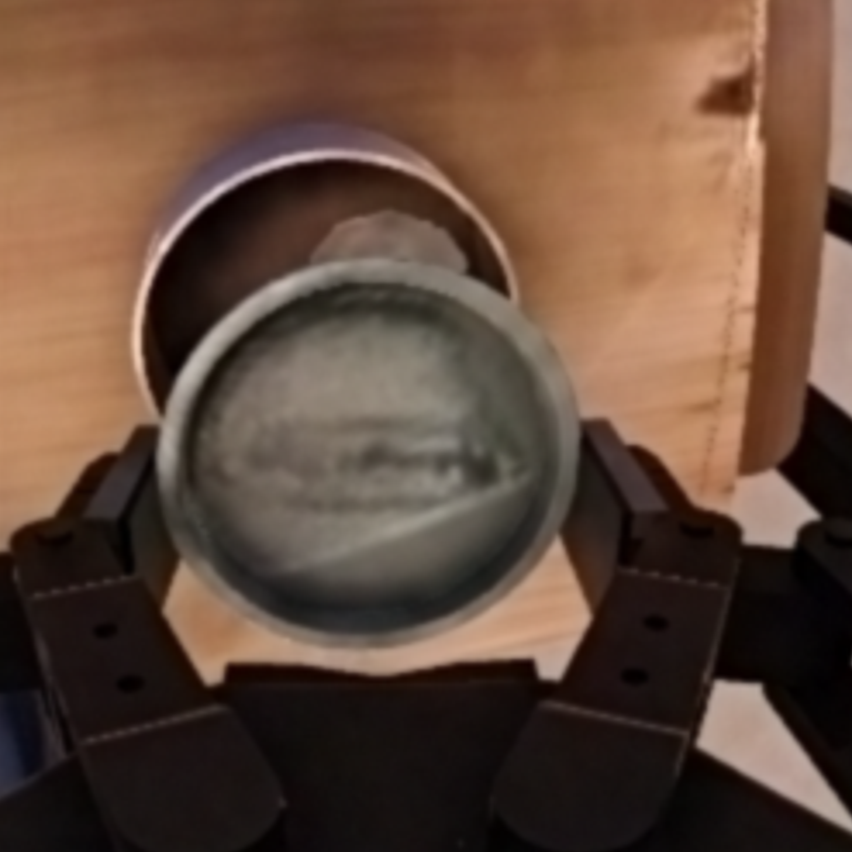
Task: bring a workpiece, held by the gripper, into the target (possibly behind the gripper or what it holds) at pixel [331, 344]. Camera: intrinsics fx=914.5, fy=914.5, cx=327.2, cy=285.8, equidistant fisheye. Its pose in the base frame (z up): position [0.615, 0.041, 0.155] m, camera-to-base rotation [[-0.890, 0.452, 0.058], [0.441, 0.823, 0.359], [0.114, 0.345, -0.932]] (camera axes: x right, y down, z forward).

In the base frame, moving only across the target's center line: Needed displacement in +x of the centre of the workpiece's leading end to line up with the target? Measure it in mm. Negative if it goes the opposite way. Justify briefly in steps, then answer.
Move right ≈ -0.8 mm, along [-0.98, 0.19, 0.00]
Move away from the camera ≈ -17.0 mm, along [0.19, 0.98, 0.00]
x: -0.8 × -0.98 + -17.0 × 0.19 = -2.4 mm
Final answer: -2.4
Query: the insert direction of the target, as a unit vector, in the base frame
[0.00, 0.00, -1.00]
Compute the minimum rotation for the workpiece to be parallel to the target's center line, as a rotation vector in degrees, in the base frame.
[-8, 2, 0]
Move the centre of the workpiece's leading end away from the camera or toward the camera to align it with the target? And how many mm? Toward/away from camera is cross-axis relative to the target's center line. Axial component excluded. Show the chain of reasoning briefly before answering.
Leading end at (368, 452), target at (331, 344)
Gap along the axis ≈ 6.3 mm
Pushed straight in, it lands at (362, 432)
Its miss has a component of 93.4 px away from the camera
Scale that way ≈ 5.48 px/mm
Offset = 93.4 / 5.48 = 17.0 mm
Final answer: 17.0 mm toward
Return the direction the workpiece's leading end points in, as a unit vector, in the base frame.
[0.03, 0.14, -0.99]
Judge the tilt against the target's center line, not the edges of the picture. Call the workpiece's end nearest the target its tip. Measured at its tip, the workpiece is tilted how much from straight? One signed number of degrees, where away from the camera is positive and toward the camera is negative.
+8°
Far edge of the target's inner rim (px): (376, 495)
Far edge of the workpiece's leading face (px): (410, 594)
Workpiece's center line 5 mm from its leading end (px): (372, 464)
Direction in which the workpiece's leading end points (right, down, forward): [-0.08, -0.22, 0.97]
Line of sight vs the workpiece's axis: 24 degrees
